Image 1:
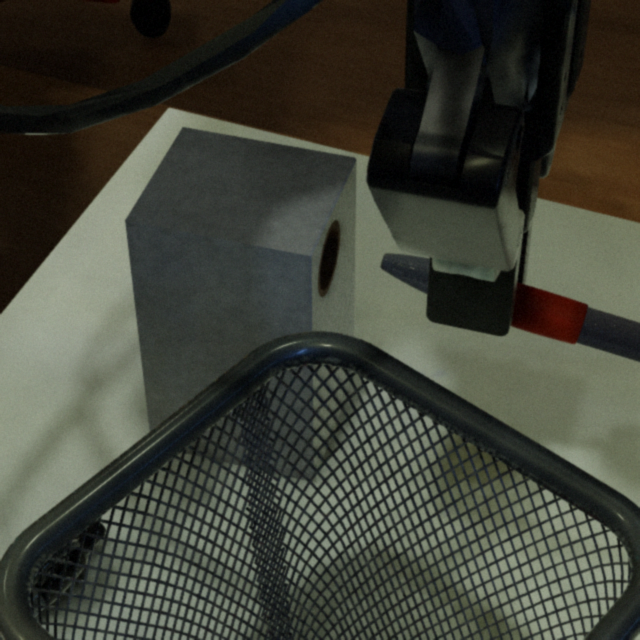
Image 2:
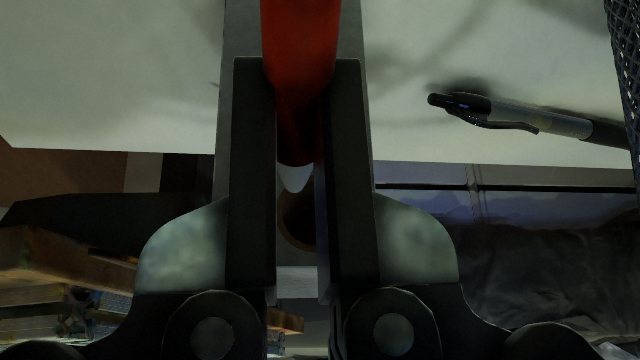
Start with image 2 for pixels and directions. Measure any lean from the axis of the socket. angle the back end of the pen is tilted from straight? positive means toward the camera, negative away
-8.8°

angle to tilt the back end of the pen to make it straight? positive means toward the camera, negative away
+8.8°

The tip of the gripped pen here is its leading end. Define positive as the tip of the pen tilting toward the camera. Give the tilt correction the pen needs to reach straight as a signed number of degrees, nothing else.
-8.8

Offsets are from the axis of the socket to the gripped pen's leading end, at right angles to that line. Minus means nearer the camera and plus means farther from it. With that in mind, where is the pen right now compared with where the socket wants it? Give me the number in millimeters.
+1.5 mm

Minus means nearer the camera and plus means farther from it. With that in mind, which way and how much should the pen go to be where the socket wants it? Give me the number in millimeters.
-1.5 mm

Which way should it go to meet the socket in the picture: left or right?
Right

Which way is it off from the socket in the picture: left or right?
Left

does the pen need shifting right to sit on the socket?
yes
